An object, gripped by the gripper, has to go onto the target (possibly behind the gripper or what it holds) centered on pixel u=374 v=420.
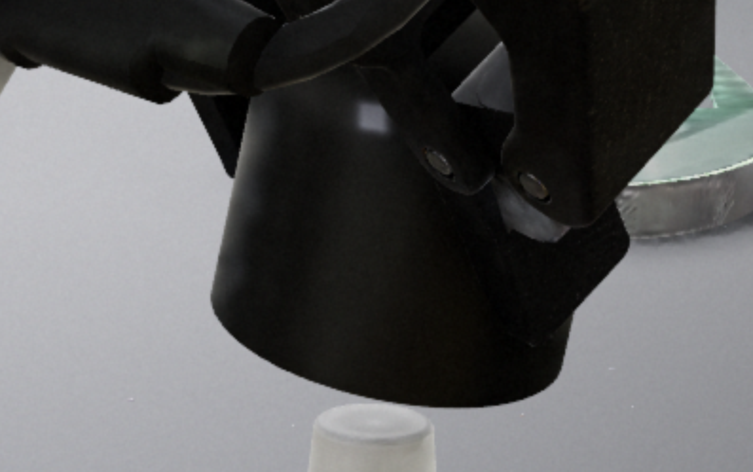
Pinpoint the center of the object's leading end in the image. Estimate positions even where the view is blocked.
(386, 327)
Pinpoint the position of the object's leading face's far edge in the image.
(392, 260)
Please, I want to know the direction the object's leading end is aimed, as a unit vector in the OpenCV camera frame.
[-0.19, 0.90, 0.39]
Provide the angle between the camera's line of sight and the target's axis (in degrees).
71°
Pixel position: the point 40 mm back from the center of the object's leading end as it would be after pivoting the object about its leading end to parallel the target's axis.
(397, 58)
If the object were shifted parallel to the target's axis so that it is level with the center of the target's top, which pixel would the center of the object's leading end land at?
(383, 423)
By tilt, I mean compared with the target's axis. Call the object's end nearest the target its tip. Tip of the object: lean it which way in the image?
Right
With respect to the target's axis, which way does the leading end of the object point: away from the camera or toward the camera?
Away
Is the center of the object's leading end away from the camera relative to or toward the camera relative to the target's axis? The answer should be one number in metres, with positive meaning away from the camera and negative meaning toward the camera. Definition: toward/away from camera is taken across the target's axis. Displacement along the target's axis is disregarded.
-0.0010
